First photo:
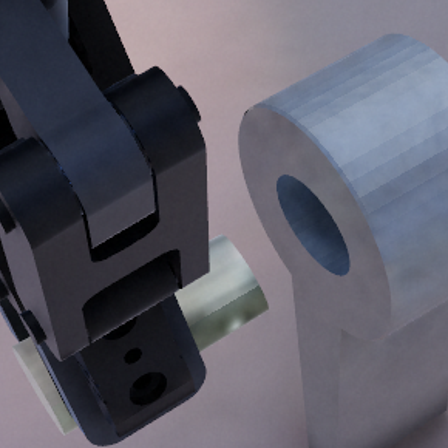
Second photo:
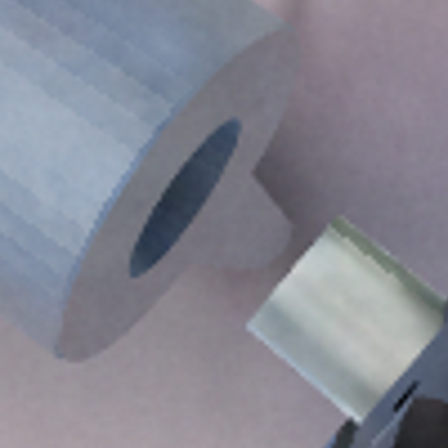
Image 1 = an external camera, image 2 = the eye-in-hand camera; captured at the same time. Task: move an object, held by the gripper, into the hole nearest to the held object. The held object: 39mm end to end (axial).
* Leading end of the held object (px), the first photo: [244, 272]
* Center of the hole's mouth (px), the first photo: [312, 225]
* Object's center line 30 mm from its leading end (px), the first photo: [86, 362]
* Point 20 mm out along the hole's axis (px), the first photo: [213, 281]
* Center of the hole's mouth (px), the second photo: [185, 198]
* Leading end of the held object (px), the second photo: [292, 270]
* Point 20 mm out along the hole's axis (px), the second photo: [333, 301]
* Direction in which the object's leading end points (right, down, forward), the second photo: [-0.76, -0.64, -0.10]
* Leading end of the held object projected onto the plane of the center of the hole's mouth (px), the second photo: [189, 199]
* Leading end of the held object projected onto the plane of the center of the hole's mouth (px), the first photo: [313, 232]

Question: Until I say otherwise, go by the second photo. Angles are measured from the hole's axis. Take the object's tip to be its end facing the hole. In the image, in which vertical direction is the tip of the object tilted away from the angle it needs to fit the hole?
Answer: Up

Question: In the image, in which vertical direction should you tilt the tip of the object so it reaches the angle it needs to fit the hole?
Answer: Down

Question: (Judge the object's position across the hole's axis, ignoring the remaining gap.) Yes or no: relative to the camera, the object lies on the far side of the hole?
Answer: Yes

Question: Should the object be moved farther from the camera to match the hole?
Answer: No

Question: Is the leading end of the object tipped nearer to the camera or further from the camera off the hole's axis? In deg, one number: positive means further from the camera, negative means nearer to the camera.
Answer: -8.2

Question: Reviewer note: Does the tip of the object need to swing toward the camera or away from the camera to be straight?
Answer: The tip needs to swing 8.2° away from the camera.

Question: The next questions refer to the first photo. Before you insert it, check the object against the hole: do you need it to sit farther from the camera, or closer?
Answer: Closer

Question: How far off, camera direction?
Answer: 1.4 mm too far from the camera.
